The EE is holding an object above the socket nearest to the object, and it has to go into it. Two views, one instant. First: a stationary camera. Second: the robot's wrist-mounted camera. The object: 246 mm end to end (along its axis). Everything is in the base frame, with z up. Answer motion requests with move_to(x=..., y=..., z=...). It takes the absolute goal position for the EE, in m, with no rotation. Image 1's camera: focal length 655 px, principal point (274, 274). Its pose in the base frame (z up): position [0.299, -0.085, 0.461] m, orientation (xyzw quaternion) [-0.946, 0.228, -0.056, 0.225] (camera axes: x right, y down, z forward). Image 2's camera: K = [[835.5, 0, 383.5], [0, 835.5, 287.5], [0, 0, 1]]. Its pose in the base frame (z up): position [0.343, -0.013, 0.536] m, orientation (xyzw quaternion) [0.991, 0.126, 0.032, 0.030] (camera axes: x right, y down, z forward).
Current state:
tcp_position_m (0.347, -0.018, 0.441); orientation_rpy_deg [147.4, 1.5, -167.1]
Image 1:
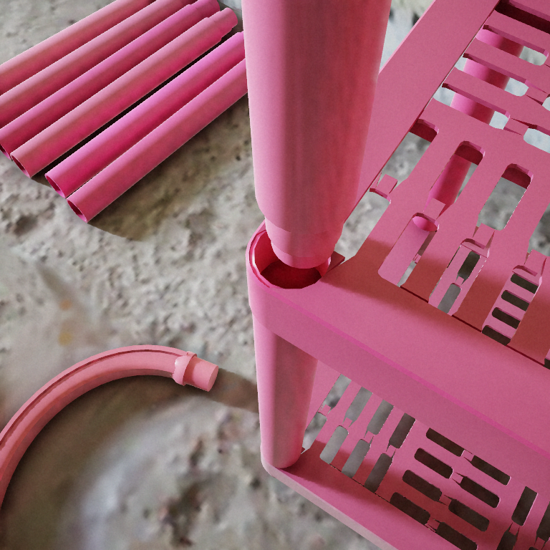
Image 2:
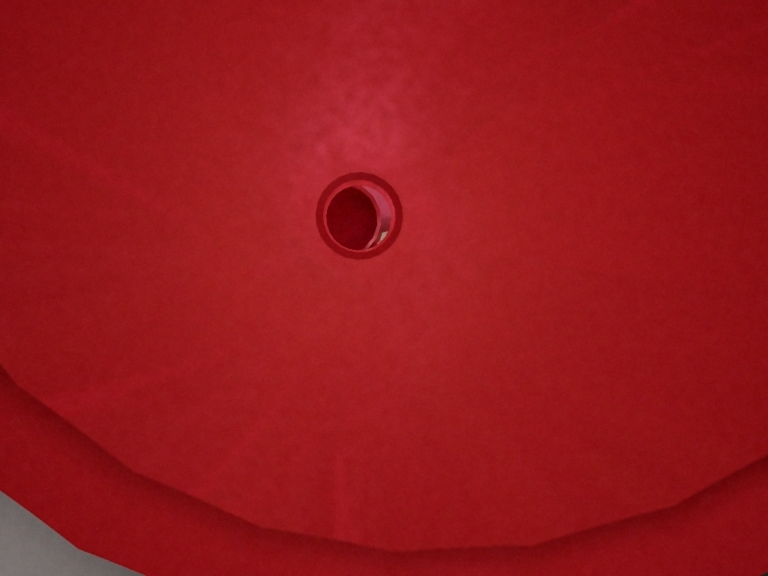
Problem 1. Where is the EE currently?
(0.347, -0.018, 0.441)
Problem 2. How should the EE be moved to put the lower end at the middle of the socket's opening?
move_to(x=0.343, y=-0.019, z=0.438)
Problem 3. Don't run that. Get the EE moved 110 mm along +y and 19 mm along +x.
move_to(x=0.366, y=0.092, z=0.441)
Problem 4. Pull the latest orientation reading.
[147.4, 1.5, -167.1]
